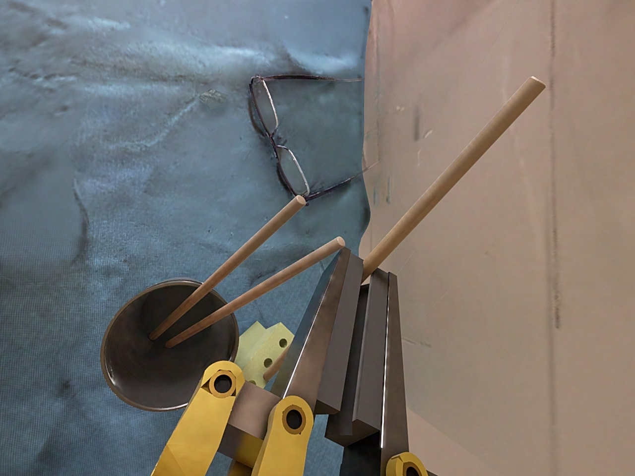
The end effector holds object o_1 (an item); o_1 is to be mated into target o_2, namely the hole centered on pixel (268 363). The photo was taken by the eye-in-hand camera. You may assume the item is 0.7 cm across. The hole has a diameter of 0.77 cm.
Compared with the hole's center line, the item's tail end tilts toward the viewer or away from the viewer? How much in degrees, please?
away, 1°

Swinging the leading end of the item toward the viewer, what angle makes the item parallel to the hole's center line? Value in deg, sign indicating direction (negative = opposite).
-1

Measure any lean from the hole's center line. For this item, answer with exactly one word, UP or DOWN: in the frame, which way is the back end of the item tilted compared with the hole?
UP

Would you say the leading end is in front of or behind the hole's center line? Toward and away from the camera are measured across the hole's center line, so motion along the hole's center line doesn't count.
in front
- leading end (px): (266, 376)
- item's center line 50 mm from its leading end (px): (290, 350)
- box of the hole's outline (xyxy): [263, 358, 272, 368]
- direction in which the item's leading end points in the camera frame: [-0.43, 0.65, 0.62]
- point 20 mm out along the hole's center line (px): (277, 361)
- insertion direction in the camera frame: [-0.48, 0.42, 0.77]
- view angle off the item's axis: 25°
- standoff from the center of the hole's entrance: 0.0017 m
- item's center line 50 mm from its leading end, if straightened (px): (293, 373)
